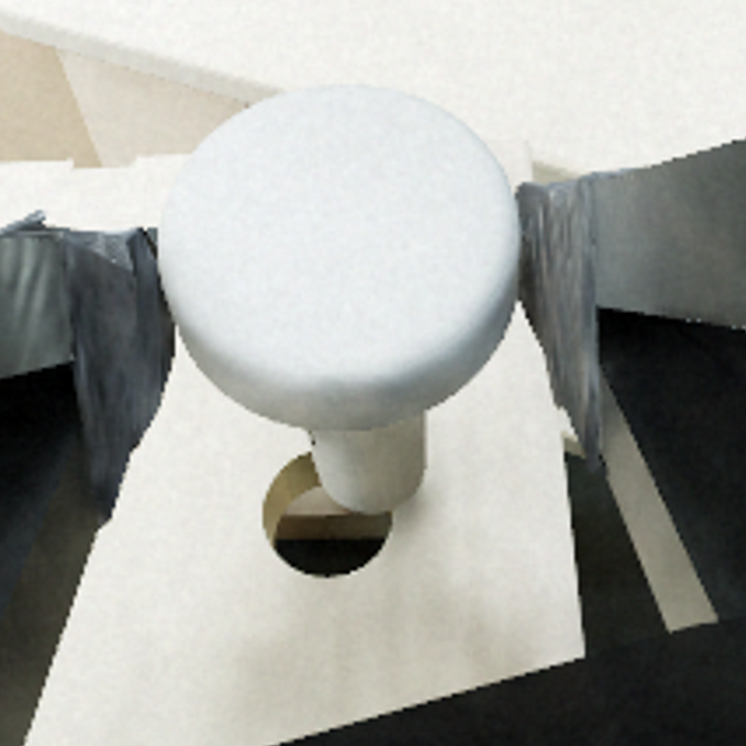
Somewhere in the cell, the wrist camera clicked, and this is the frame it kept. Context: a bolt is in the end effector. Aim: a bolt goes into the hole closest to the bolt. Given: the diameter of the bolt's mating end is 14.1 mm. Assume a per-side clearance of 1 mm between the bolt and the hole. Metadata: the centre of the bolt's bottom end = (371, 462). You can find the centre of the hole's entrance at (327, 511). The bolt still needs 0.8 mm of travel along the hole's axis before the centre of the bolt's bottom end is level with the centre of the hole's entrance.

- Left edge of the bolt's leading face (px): (318, 473)
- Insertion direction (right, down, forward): [0.12, 0.57, 0.82]
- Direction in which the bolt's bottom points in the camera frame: [0.12, 0.58, 0.81]
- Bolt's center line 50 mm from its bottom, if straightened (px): (340, 257)
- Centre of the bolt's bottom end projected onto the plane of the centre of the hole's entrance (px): (372, 465)
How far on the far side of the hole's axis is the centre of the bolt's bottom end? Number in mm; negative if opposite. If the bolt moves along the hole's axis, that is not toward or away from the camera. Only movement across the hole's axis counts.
+4.9
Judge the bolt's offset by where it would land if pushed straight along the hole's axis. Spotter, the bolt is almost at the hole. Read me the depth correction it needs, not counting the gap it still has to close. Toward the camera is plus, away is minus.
+4.9 mm
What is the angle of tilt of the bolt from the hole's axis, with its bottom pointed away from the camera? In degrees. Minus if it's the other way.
-1
